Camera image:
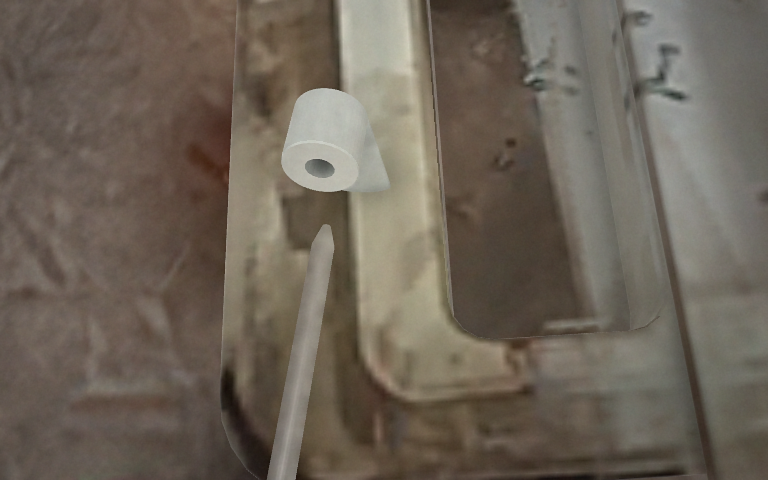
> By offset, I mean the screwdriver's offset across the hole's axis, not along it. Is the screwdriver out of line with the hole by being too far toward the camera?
No
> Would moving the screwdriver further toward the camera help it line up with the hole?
Yes
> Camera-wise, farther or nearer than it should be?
Farther
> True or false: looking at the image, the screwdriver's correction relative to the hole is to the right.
False
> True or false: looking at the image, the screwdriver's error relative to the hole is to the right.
True
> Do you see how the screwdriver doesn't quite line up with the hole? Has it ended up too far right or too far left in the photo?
It's ended up too far right.
